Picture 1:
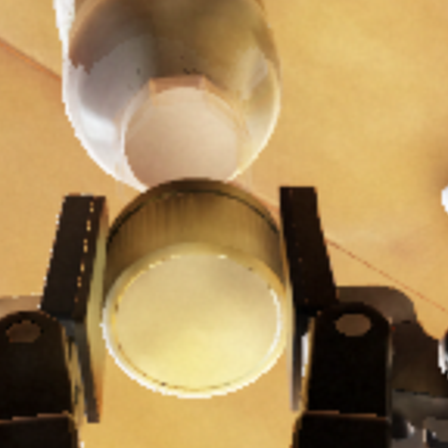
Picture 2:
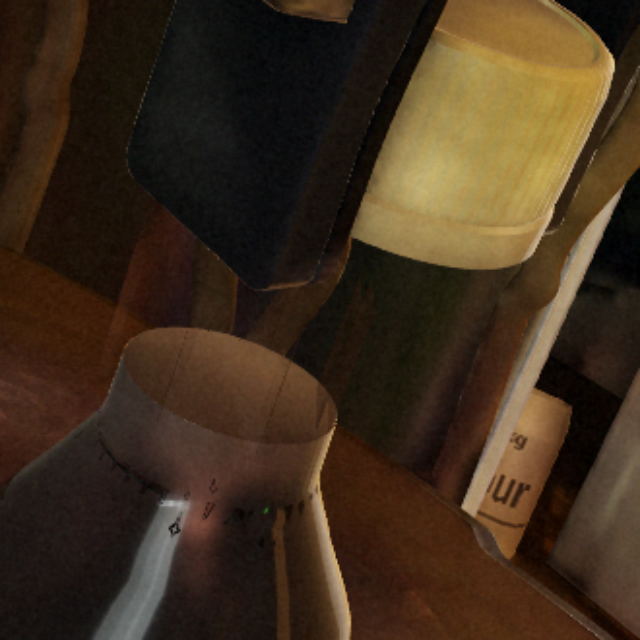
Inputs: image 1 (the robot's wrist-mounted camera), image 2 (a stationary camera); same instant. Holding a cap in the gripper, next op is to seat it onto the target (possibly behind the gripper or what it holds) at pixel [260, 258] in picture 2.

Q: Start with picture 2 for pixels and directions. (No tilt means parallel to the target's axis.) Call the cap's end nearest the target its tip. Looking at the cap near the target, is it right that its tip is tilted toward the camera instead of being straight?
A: No
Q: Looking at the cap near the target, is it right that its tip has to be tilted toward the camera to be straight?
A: Yes
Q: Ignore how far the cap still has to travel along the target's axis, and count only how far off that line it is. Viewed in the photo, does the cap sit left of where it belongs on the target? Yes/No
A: No
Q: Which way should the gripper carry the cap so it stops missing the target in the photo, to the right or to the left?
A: It should carry it to the left.
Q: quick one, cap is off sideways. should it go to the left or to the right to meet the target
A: to the left
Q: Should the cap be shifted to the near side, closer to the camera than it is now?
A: No
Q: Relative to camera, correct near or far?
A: Far
